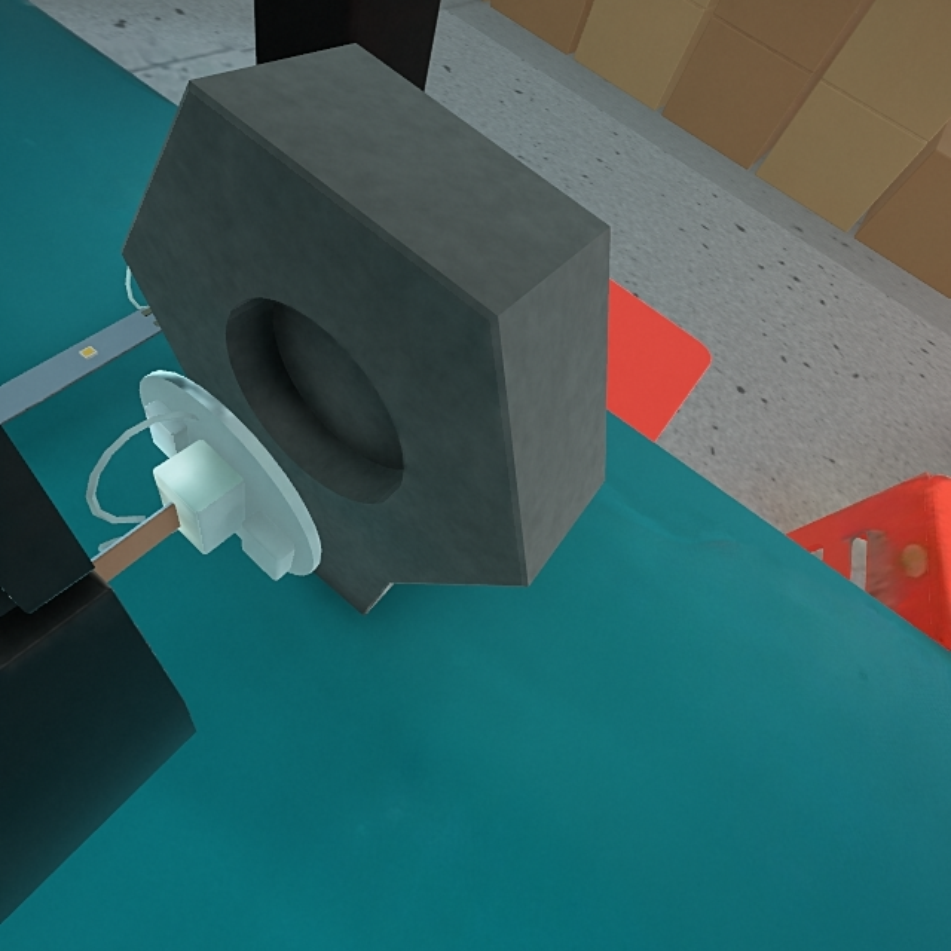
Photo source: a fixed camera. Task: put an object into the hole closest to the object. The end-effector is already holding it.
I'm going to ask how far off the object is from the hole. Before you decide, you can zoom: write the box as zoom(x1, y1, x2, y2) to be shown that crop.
zoom(30, 100, 530, 600)
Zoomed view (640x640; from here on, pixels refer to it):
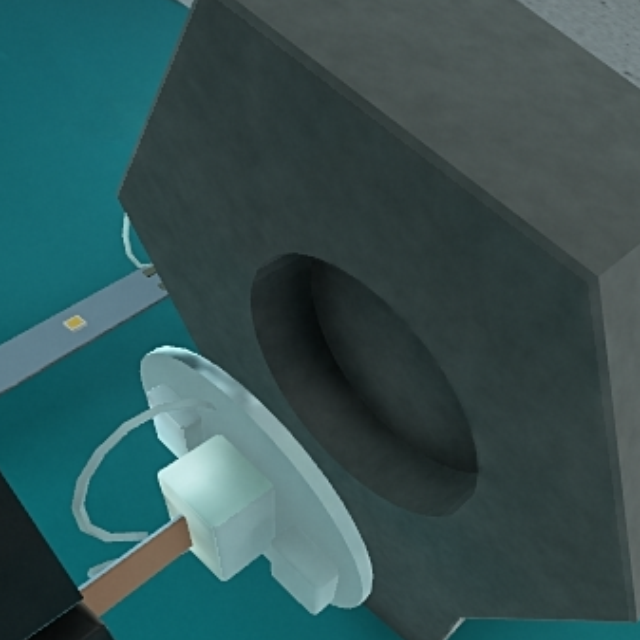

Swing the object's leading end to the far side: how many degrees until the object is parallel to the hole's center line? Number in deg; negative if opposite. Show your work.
If it were straight, the object would be seen about 72° from end-on
It's seen about 74° from end-on
Its tail end leans 74 - 72 = 2° to the far side, so its leading end points to the near side
Final answer: 2

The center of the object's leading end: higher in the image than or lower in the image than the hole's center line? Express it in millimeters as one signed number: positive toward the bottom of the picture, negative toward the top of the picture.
1.5

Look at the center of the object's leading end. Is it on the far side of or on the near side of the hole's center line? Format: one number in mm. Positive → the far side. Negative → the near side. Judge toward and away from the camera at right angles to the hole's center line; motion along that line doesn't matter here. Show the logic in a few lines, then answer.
Leading end at [264, 481], hole at [359, 398]
Gap along the axis ≈ 17.0 mm
Pushed straight in, it lands at [355, 414]
Its miss has a component of 13.3 px to the far side
Scale that way ≈ 3.13 px/mm
Offset = 13.3 / 3.13 = 4.2 mm
Final answer: 4.2

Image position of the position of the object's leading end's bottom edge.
[361, 598]

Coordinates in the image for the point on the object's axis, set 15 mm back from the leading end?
[165, 552]

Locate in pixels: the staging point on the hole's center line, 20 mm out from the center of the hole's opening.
[246, 480]

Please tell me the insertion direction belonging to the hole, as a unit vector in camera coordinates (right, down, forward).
[0.56, -0.59, 0.58]

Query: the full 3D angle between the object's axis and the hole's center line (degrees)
3°
